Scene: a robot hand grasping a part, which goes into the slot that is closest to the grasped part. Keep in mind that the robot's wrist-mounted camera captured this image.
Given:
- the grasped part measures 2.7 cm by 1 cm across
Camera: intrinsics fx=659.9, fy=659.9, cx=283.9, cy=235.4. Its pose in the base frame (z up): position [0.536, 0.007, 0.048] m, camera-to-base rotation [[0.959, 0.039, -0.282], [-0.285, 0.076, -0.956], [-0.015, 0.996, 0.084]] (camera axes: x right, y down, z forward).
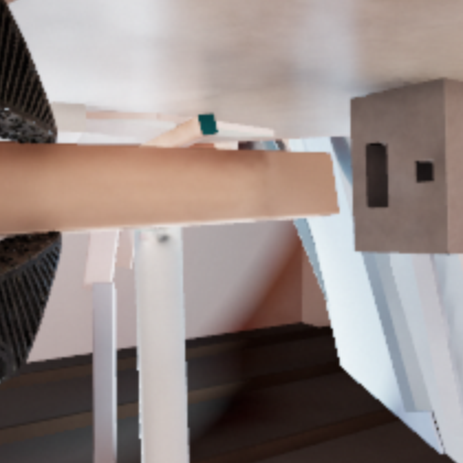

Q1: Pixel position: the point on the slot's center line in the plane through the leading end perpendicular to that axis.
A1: [326, 174]
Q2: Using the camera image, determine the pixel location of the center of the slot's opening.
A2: [376, 175]
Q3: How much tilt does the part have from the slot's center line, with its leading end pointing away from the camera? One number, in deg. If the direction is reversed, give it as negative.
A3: +5
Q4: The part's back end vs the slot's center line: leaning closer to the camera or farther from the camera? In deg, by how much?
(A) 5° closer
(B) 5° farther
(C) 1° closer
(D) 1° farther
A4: A
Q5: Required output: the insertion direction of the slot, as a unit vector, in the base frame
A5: [0.55, -0.83, 0.00]
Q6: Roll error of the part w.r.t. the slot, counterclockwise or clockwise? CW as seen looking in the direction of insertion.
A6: Counterclockwise
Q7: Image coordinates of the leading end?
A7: [327, 184]
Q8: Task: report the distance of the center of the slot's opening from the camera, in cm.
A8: 31.3 cm
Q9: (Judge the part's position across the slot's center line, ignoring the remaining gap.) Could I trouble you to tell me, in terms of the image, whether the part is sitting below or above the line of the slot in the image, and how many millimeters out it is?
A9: Below, 5 mm
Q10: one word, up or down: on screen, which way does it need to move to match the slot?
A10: up
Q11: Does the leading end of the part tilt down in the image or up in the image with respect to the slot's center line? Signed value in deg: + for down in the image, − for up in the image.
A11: -1
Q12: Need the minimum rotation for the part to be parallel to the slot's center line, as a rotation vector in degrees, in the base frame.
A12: [-1, -1, 5]
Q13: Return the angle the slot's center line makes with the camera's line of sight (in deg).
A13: 42
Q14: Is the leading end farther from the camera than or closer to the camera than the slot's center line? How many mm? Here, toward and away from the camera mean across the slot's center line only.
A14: 1 mm closer
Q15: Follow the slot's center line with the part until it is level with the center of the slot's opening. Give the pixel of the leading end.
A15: [377, 185]
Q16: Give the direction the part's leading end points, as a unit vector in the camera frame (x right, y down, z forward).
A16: [0.71, -0.07, 0.70]
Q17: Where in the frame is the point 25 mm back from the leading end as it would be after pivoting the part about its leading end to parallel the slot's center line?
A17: [283, 184]
